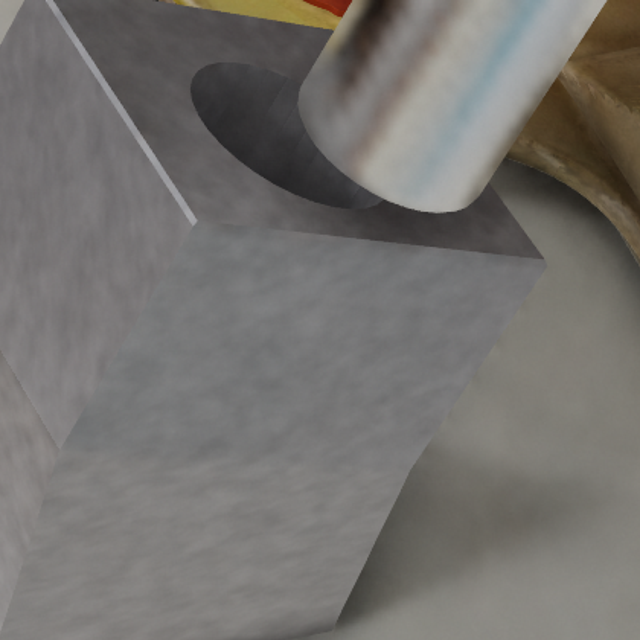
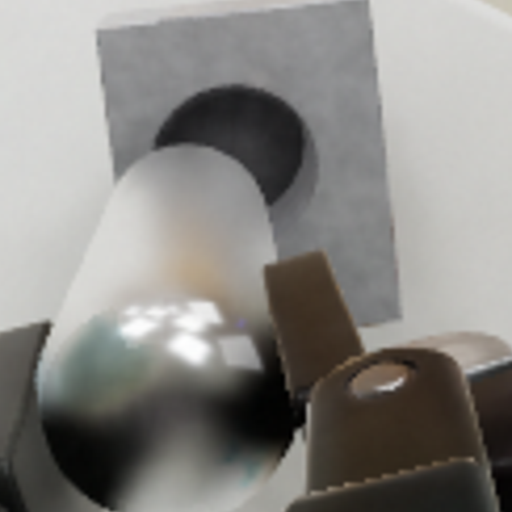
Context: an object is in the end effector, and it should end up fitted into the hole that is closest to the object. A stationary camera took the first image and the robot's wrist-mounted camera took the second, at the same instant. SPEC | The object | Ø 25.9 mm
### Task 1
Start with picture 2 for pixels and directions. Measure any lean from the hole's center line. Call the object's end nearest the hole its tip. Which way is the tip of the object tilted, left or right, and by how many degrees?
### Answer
Right, 1.5 degrees

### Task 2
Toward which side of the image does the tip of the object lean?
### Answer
Right

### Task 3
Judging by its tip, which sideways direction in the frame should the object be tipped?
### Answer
Left

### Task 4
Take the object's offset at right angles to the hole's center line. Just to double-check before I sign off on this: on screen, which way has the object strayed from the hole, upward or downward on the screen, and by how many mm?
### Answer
Downward, 7.6 mm

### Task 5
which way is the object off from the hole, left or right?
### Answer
left

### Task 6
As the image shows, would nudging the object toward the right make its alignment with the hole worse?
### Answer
No
